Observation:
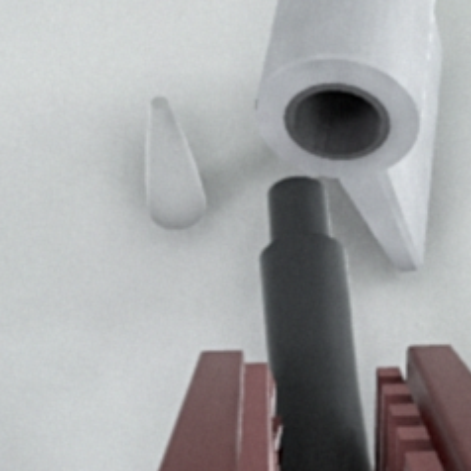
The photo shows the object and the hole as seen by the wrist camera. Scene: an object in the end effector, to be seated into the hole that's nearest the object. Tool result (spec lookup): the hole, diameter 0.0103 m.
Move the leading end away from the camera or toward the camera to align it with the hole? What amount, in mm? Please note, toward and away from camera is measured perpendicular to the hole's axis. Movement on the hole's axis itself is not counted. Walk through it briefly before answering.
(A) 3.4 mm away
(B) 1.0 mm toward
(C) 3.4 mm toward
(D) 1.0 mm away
Leading end at [296, 196], hole at [336, 123]
Gap along the axis ≈ 8.4 mm
Pushed straight in, it lands at [306, 139]
Its miss has a component of 20.7 px away from the camera
Scale that way ≈ 6.09 px/mm
Offset = 20.7 / 6.09 = 3.4 mm
=> C
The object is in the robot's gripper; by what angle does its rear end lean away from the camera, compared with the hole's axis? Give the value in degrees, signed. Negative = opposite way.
-3
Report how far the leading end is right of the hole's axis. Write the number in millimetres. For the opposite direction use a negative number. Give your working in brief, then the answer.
Leading end at [296, 196], hole at [336, 123]
Gap along the axis ≈ 8.4 mm
Pushed straight in, it lands at [306, 139]
Its miss has a component of 27.3 px left
Scale that way ≈ 8.61 px/mm
Offset = 27.3 / 8.61 = 3.2 mm
=> -3.2
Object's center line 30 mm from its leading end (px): [318, 435]
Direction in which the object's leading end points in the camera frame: [-0.05, -0.89, 0.46]
